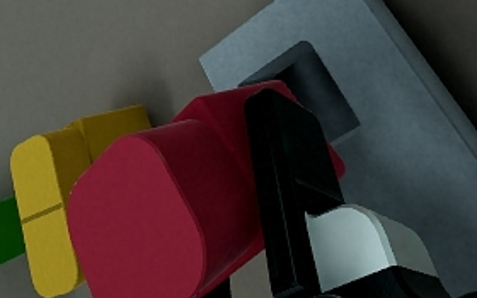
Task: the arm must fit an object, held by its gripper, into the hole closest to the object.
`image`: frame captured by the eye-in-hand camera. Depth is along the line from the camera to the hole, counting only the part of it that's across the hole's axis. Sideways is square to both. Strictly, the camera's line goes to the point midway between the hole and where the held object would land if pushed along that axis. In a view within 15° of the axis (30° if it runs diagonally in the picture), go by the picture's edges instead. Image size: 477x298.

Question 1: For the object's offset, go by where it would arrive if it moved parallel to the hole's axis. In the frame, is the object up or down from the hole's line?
It's down from the line in the frame.
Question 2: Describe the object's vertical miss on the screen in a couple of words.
Too far down
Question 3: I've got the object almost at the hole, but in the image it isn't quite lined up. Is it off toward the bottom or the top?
bottom
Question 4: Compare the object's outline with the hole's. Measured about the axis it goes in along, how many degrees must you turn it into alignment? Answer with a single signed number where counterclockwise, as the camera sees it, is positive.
-8 degrees
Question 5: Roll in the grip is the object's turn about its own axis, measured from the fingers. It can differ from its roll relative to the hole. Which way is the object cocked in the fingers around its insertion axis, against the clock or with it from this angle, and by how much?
Against the clock, 9°
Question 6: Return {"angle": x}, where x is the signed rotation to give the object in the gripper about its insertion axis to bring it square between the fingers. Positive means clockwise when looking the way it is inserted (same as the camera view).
{"angle": 9}
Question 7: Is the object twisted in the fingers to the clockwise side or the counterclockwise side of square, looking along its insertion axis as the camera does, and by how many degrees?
the counterclockwise side, 9 degrees
